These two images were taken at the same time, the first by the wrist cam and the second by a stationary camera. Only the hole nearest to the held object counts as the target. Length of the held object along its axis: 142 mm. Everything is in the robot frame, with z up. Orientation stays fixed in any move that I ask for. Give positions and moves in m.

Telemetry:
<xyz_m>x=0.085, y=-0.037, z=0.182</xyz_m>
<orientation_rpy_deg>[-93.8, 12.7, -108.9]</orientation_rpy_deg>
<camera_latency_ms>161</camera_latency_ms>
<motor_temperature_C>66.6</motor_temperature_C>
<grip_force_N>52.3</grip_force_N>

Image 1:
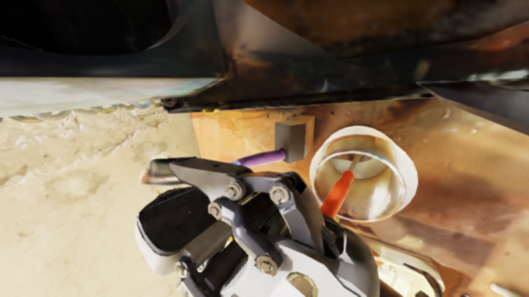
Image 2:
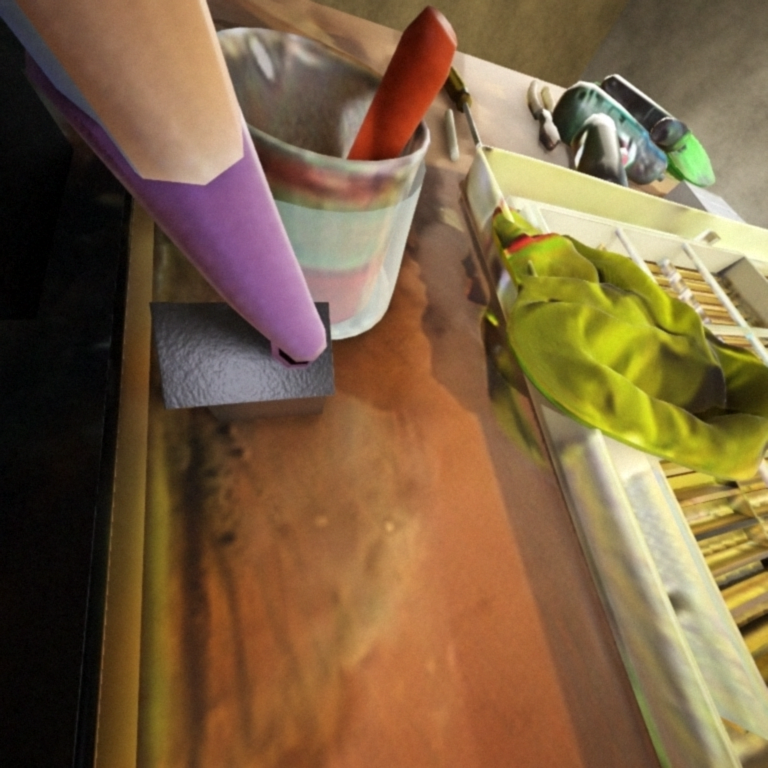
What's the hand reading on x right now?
0.085 m
